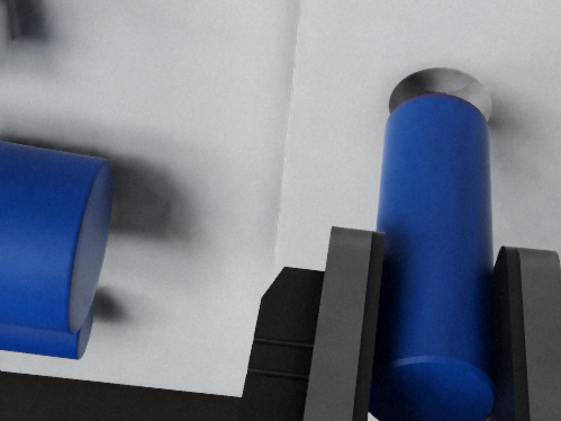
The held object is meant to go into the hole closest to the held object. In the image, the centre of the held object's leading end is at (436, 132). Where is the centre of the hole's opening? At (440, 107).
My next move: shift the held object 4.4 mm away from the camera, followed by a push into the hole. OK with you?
No. Swing the held object's tail end 3 degrees away from the camera, pivoting on its leading end. Then make that move, and guide it straight in.
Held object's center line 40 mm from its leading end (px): (431, 340)
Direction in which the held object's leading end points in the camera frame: [0.02, -0.68, 0.73]
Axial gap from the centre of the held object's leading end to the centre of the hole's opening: 10.6 mm
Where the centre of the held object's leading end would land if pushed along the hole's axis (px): (437, 87)
